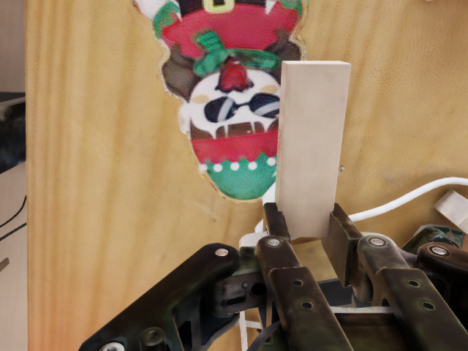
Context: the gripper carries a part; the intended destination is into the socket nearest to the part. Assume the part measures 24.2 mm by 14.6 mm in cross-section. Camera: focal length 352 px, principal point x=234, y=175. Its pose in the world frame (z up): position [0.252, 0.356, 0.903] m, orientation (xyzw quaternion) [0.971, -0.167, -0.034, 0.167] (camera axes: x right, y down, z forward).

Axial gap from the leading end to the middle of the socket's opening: 37 mm

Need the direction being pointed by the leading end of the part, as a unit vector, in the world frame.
[-0.34, -0.94, -0.03]

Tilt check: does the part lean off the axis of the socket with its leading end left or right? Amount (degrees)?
Left, 13.4°

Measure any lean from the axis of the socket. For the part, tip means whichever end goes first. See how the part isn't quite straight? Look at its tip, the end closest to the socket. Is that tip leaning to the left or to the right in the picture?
Left
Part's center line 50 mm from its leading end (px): x=309, y=124
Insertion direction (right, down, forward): [0.22, 0.92, 0.33]
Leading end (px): x=300, y=229

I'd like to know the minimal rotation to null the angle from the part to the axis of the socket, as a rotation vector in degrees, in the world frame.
[-2, 0, 13]

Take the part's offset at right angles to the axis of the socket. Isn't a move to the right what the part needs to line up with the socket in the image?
Yes
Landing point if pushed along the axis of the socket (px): x=312, y=292
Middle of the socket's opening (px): x=342, y=291

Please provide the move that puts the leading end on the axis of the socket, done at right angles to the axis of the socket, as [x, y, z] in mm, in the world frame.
[14.2, -1.6, 3.2]
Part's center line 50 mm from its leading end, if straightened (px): x=281, y=126

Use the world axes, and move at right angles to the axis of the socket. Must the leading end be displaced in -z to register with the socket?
No

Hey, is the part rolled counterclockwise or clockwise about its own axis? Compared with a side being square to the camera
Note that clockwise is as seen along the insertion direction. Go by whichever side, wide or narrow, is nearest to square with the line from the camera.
Counterclockwise

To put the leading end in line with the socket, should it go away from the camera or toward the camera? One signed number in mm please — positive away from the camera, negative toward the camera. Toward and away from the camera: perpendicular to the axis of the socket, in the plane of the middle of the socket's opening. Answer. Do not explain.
-1

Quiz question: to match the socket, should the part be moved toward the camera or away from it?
Toward it
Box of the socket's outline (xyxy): [311, 275, 377, 309]

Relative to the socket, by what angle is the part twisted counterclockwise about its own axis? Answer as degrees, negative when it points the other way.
+0.7
